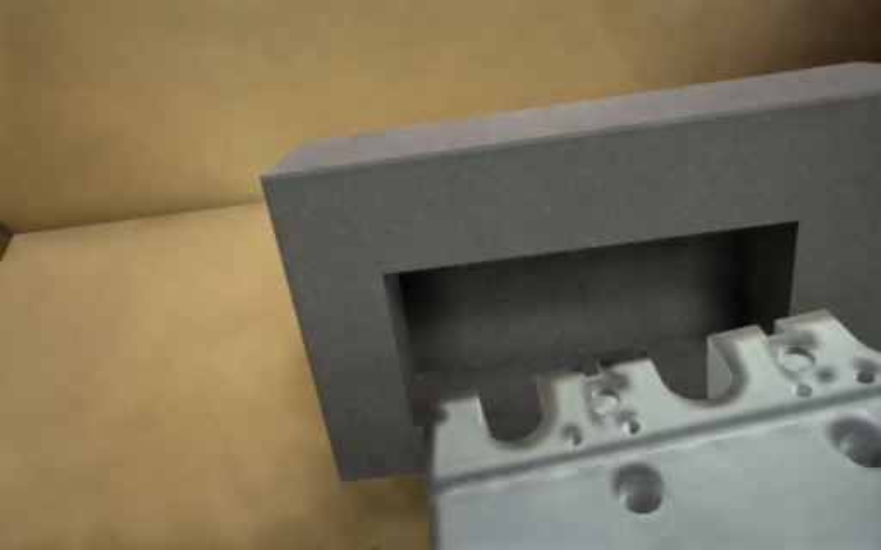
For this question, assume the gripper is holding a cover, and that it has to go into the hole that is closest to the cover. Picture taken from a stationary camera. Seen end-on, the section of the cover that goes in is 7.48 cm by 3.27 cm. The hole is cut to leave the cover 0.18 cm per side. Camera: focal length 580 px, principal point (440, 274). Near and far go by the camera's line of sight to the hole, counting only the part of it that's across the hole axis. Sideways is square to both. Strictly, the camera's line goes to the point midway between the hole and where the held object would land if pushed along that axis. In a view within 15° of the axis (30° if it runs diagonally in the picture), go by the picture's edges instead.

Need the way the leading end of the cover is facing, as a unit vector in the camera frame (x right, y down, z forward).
[-0.05, -0.56, 0.83]
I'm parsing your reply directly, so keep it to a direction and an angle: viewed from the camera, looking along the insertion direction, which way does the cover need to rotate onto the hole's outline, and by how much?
clockwise 7°
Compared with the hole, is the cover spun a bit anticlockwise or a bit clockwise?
anticlockwise
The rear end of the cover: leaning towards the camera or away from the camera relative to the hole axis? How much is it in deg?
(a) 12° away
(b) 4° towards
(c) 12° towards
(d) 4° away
a
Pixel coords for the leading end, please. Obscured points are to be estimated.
(679, 418)
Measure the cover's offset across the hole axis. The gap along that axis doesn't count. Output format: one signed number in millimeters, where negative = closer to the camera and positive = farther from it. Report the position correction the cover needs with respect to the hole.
-4
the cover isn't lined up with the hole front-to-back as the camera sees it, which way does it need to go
forward, toward the camera
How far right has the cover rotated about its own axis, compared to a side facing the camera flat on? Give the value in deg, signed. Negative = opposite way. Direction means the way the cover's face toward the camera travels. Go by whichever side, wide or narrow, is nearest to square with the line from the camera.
16
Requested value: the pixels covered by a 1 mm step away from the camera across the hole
4.3
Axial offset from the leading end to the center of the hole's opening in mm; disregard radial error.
27 mm
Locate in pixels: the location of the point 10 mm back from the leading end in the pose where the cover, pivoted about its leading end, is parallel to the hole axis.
(705, 461)
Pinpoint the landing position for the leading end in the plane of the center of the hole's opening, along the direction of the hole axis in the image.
(628, 334)
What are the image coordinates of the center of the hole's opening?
(590, 331)
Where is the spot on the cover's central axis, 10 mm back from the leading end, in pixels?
(706, 471)
